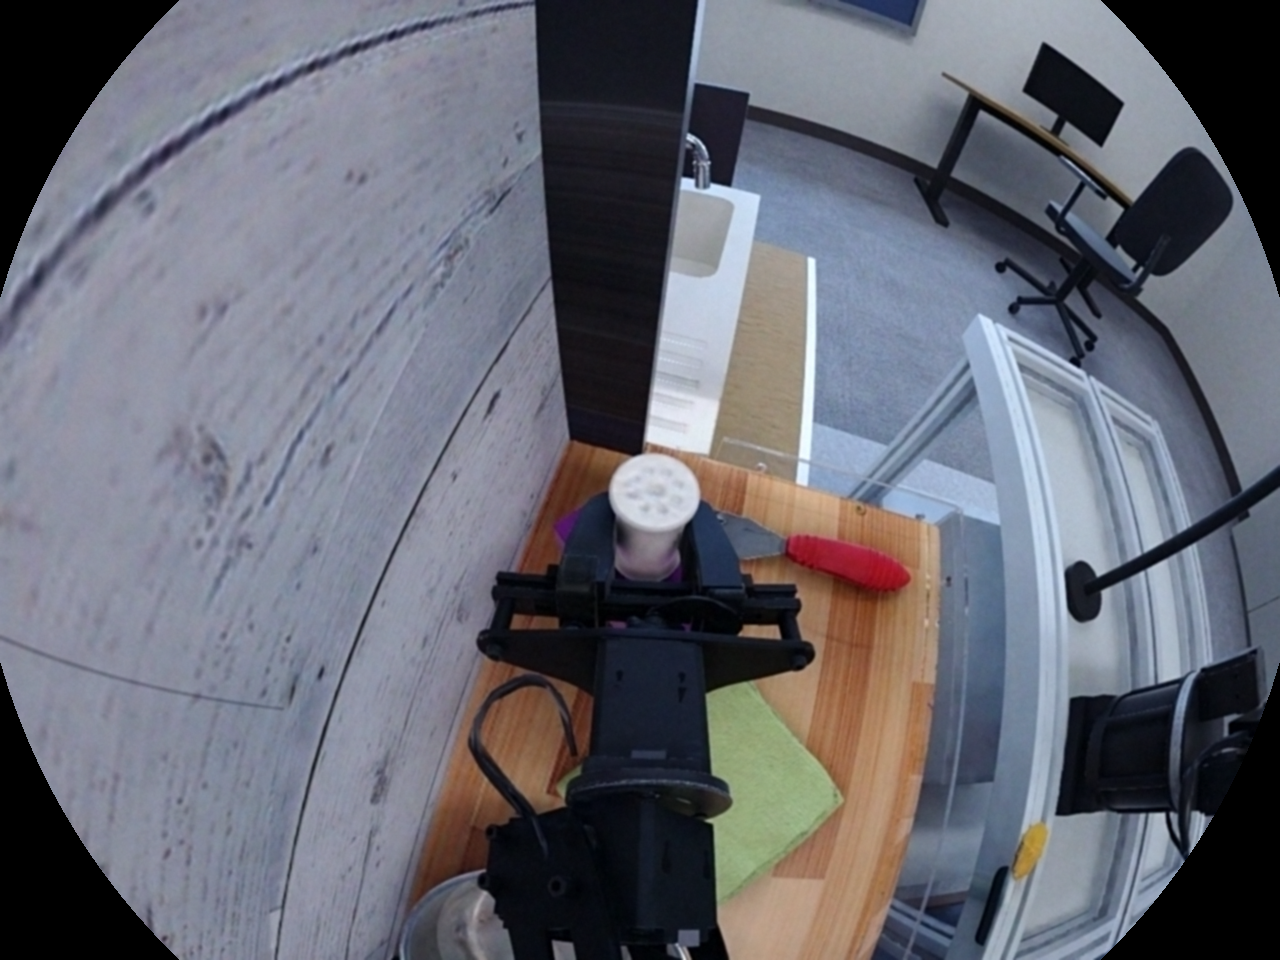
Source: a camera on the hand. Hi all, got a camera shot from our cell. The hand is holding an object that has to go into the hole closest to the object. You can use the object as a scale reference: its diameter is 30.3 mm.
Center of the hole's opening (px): (646, 547)
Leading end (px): (645, 550)
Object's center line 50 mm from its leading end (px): (654, 490)
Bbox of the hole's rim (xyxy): [608, 513, 683, 584]
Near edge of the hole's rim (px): (638, 583)
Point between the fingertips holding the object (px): (649, 517)
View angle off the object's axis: 23.5°
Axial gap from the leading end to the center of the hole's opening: 2.9 mm
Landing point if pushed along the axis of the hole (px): (645, 552)
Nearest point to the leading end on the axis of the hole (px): (646, 545)
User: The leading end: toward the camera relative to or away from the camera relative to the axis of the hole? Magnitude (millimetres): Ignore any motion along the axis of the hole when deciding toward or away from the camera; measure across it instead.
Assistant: Toward, 2.3 mm
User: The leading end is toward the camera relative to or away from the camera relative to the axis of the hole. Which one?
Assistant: Toward
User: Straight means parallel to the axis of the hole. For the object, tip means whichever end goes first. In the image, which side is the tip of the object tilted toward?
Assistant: Right
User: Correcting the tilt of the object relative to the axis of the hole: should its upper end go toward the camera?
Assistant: Yes
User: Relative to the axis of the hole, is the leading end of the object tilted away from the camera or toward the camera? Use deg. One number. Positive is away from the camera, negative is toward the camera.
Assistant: -3.7
